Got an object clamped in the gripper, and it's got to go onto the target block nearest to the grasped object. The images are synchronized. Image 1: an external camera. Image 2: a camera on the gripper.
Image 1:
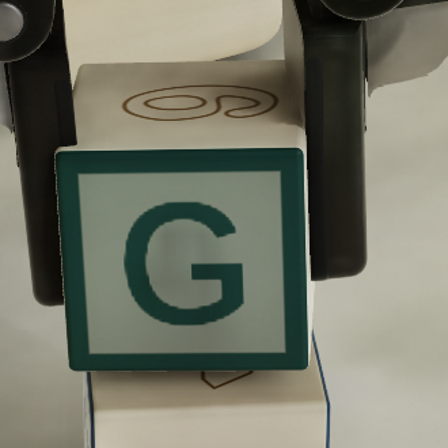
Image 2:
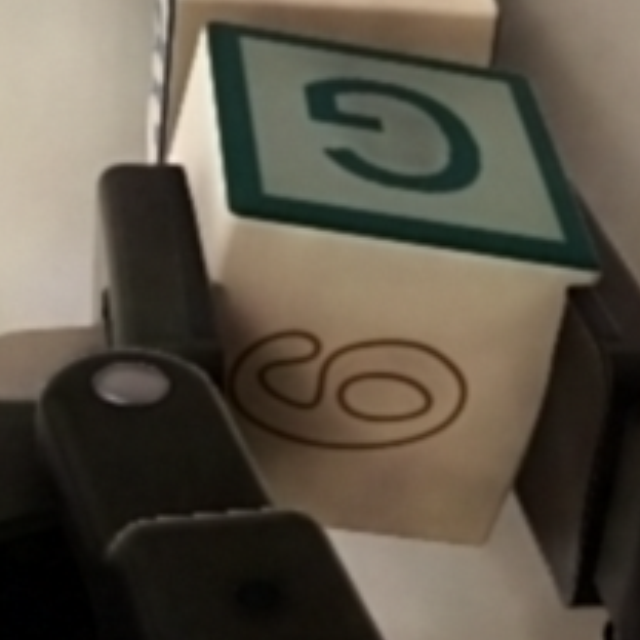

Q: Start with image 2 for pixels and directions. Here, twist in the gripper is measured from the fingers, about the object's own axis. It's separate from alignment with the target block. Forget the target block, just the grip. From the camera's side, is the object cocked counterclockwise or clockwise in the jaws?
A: clockwise
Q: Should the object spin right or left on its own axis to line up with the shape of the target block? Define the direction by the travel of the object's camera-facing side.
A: Left
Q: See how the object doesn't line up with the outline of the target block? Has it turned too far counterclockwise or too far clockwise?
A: clockwise
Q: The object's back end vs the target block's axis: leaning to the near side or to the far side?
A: Far side
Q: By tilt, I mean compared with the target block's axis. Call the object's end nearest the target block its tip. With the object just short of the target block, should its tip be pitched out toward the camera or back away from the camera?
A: Back away from the camera
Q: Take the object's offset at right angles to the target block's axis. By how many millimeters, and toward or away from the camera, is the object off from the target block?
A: 2.0 mm away from the camera.
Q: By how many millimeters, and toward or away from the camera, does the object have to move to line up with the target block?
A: 2.0 mm toward the camera.
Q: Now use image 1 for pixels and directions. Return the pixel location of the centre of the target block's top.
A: (201, 347)
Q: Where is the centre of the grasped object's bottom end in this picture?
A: (195, 320)
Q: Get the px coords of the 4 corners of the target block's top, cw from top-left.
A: (78, 294), (305, 284), (333, 403), (88, 414)
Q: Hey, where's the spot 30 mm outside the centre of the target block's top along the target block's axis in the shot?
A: (200, 136)
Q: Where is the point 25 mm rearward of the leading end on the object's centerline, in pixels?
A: (187, 139)
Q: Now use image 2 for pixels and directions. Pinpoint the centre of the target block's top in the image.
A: (321, 150)
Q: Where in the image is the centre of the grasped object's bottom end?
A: (327, 185)
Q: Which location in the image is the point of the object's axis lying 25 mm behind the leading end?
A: (361, 355)
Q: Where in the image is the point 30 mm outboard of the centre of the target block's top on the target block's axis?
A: (353, 331)
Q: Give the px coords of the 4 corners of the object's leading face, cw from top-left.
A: (204, 14), (531, 71), (436, 337), (132, 291)
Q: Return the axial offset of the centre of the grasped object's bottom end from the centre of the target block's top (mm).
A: 2.9 mm
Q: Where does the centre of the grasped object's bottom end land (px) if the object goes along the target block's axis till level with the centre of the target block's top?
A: (325, 169)
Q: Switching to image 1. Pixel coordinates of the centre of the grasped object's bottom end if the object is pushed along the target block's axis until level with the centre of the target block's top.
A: (195, 339)
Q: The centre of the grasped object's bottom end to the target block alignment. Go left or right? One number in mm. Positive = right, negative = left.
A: 0.7
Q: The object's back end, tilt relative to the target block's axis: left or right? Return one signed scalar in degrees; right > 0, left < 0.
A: -2.1
